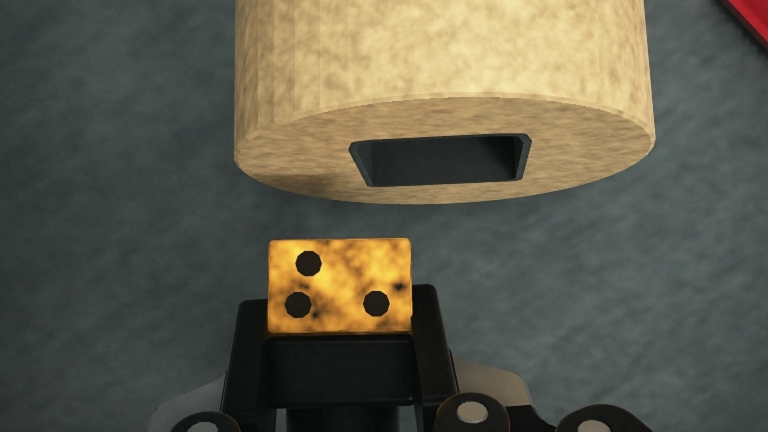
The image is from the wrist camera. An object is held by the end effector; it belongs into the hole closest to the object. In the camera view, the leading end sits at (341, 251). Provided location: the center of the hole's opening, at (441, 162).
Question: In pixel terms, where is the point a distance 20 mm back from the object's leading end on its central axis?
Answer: (342, 345)
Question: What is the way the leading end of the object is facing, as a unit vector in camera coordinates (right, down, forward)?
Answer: [-0.02, -0.98, 0.19]
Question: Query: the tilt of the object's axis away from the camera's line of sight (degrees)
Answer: 81 degrees
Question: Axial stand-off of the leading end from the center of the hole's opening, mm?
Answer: 19 mm
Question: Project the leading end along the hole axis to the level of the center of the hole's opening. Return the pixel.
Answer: (340, 164)
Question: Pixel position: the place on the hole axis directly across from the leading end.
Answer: (444, 248)
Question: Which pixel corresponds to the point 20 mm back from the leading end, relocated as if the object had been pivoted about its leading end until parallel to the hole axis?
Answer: (342, 345)
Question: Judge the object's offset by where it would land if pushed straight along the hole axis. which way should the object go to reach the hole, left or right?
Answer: right
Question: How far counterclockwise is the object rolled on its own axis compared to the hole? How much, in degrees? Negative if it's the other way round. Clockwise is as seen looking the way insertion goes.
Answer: -7
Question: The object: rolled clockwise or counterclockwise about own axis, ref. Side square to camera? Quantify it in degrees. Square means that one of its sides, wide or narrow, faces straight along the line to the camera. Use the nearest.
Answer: counterclockwise, 1 degree
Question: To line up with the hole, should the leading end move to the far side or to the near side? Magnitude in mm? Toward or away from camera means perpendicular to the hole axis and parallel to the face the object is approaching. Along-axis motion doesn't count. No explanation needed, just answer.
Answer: far side, 1 mm
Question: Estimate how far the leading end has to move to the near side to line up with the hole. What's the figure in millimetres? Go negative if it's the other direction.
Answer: -1
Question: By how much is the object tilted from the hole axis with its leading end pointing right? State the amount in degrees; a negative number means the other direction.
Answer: 0
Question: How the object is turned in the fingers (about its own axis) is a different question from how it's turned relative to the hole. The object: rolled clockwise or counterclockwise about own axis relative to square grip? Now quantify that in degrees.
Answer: 0 degrees
